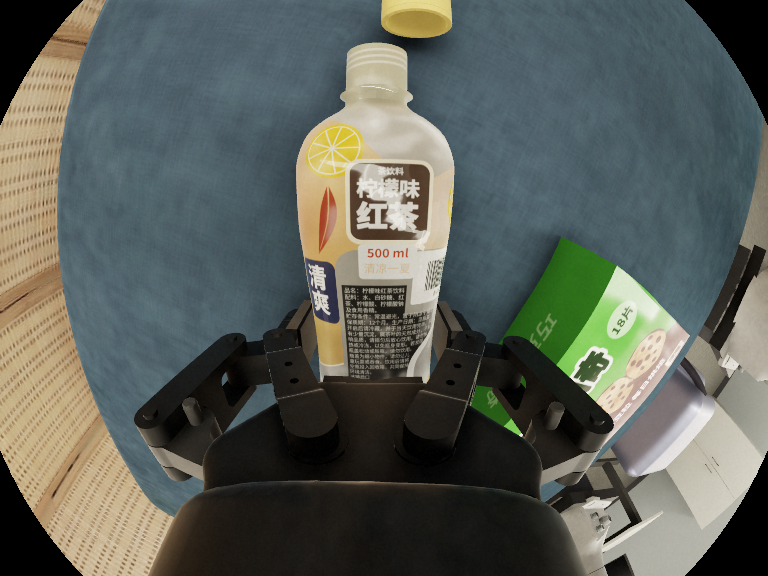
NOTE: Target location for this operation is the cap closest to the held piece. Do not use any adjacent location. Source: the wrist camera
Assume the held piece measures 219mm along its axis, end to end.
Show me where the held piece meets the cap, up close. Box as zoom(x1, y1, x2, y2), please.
zoom(240, 0, 560, 320)
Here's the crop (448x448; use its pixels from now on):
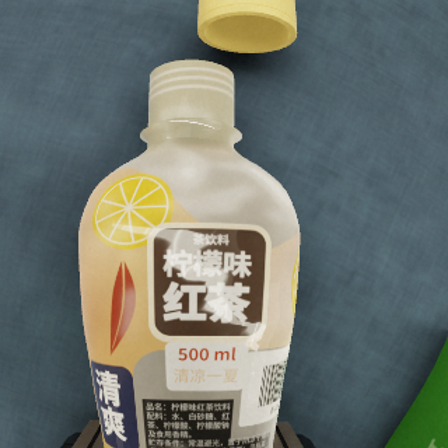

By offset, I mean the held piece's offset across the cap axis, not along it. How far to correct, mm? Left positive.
-17.0 mm

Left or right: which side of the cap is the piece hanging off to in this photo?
left

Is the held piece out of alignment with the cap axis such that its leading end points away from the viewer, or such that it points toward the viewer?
Away

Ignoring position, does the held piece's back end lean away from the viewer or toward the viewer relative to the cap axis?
Toward

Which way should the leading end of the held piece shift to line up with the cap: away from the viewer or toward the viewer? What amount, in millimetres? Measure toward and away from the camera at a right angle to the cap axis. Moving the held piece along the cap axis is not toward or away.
Toward, 1.1 mm

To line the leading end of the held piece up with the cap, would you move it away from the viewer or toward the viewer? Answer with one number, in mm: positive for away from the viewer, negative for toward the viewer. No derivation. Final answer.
-1.1
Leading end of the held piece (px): [191, 78]
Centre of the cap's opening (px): [247, 34]
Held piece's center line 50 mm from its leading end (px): [189, 226]
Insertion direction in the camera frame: [0.01, -0.92, -0.40]
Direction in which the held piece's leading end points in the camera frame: [0.01, -0.94, -0.34]
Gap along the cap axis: 16.8 mm
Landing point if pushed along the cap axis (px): [192, 34]
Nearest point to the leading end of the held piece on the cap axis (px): [247, 77]
